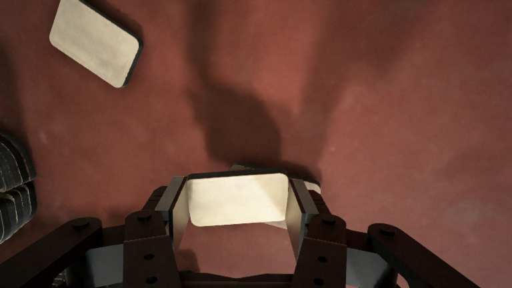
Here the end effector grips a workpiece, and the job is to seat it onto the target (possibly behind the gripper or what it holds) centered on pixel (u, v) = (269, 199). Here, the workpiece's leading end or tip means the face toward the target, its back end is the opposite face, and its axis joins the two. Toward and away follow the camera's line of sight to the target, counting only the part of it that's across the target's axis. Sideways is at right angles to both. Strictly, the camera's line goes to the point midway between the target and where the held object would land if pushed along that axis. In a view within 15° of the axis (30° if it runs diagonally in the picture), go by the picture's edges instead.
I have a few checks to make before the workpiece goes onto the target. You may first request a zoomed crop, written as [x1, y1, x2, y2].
[130, 58, 360, 288]
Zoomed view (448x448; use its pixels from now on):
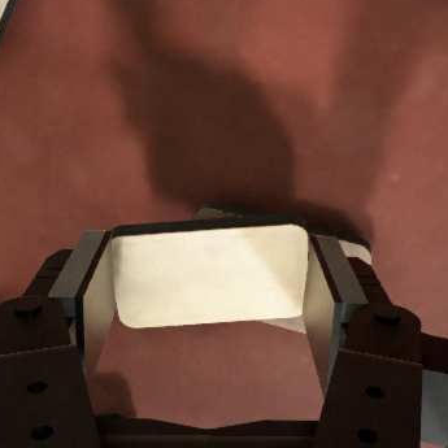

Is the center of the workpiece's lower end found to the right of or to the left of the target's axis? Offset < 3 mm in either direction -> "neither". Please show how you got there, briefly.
Leading end at [210, 266], target at [272, 275]
Gap along the axis ≈ 11.5 mm
Pushed straight on, it lands at [222, 248]
Its miss has a component of 56.5 px left
Scale that way ≈ 3.8 px/mm
Offset = 56.5 / 3.8 = 14.9 mm
So: left

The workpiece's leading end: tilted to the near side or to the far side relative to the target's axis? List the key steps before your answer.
Leading end at [210, 266]
10 mm back along its center line: [209, 293]
If it were straight, that would be at [198, 283]
The difference has a component of 3.8 px to the far side
At about 3.73 px/mm, that's 3.8 / 3.73 = 1.0 mm
Its back end leans asin(1.0 / 10) = 6° that way, so its leading end points to the near side
So: near side

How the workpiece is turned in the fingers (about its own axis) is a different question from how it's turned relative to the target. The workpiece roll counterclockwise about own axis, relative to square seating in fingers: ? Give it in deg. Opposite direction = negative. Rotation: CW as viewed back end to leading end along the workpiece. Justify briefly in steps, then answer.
Across its leading end, its midline runs from [114, 273] to [306, 259]
Square in the fingers, that would run from [113, 263] to [306, 268]
So it's rolled about 7° counterclockwise
So: 7

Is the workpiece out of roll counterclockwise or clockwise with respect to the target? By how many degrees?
counterclockwise, 12 degrees

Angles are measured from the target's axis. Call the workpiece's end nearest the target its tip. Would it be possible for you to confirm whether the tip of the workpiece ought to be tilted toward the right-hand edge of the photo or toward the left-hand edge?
It ought to be tilted toward the right-hand edge.

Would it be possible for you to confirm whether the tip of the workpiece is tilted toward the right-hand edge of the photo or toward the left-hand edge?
It is tilted toward the left-hand edge.
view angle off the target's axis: 27 degrees
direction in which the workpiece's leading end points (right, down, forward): [-0.03, -0.50, 0.87]
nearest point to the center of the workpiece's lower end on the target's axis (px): [263, 295]
